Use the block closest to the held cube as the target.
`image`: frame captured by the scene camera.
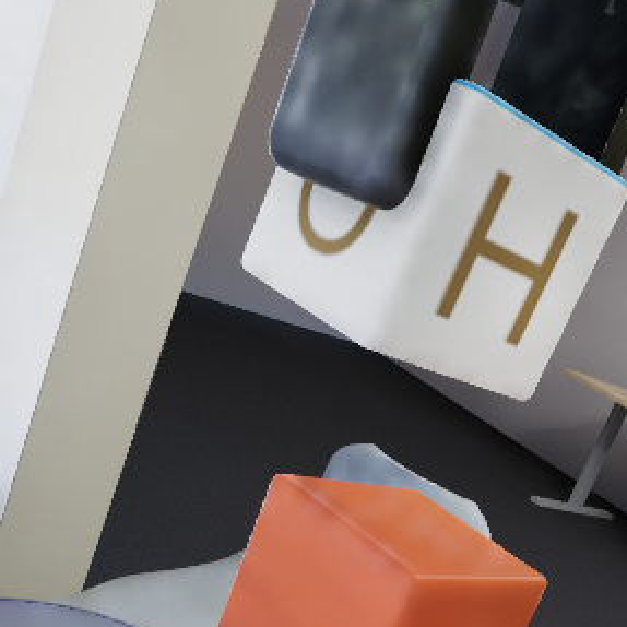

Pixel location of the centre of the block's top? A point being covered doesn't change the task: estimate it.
(415, 525)
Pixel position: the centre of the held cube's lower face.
(384, 336)
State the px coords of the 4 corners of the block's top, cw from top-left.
(270, 469), (415, 486), (554, 580), (415, 577)
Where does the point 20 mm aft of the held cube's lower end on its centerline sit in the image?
(447, 190)
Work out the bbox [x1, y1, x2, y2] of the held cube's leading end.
[234, 265, 531, 405]
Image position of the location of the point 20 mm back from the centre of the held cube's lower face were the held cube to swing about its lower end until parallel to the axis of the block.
(442, 188)
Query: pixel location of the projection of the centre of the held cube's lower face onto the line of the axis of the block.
(477, 379)
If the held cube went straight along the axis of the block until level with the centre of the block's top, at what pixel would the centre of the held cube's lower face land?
(327, 483)
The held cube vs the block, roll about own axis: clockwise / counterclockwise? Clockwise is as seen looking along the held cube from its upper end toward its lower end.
clockwise
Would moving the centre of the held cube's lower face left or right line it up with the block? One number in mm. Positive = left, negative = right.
-13.5
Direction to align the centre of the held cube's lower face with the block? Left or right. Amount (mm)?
13.5 mm right
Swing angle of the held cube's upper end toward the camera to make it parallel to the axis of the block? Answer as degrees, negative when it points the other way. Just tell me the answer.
1
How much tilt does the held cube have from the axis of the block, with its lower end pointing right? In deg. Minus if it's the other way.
-2
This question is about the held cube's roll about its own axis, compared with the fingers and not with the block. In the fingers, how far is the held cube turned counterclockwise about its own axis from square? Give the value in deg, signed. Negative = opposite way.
-6
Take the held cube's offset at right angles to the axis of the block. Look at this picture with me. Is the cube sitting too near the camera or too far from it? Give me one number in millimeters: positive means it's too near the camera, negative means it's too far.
-2.8 mm
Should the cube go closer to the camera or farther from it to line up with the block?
Closer
